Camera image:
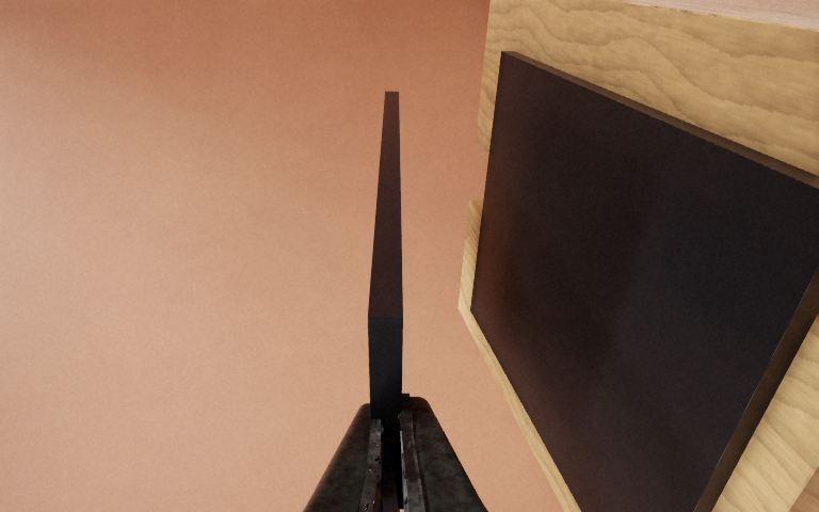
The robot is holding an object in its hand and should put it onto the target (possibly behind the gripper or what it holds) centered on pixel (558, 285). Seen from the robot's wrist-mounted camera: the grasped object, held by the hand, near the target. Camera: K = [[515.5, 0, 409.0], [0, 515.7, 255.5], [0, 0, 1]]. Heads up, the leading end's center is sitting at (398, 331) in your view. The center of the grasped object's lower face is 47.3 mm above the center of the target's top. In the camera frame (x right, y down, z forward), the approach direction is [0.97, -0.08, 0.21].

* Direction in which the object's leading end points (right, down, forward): [1.00, 0.01, 0.03]
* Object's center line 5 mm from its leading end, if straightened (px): (381, 333)
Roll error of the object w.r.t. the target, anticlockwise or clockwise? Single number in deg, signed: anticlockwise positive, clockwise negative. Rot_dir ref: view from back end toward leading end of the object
-0.9
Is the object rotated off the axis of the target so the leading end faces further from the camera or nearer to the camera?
Nearer
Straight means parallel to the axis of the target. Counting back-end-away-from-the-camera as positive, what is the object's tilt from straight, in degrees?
10.0 degrees
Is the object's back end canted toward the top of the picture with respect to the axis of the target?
Yes
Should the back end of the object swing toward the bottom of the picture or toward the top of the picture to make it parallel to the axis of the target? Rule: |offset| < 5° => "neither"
Down
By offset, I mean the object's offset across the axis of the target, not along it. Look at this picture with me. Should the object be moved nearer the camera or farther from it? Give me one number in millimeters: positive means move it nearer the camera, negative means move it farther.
+14.1 mm
